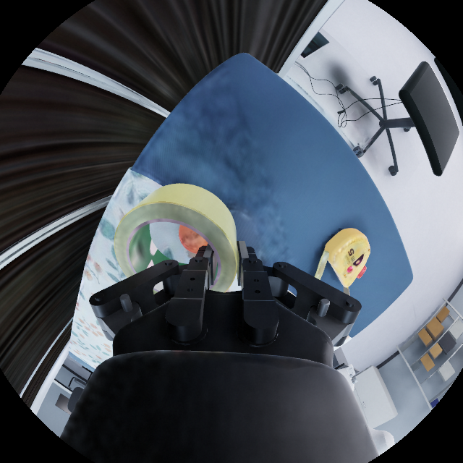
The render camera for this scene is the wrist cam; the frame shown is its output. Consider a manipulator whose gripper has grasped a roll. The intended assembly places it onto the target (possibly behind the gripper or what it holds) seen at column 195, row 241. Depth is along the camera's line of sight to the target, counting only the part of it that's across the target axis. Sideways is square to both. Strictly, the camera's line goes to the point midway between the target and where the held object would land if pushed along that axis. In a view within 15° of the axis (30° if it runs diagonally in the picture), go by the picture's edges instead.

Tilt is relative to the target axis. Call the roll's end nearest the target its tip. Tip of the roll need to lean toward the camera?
No
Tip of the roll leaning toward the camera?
Yes
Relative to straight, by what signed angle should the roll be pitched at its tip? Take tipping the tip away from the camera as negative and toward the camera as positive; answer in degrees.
-6°
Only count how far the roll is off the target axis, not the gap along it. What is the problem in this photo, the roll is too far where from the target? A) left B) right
A
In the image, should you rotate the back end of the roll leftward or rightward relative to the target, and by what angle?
Leftward, 3°
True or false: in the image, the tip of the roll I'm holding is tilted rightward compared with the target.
False
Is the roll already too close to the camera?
Yes
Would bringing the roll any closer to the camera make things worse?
Yes
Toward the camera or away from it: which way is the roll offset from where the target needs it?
Toward
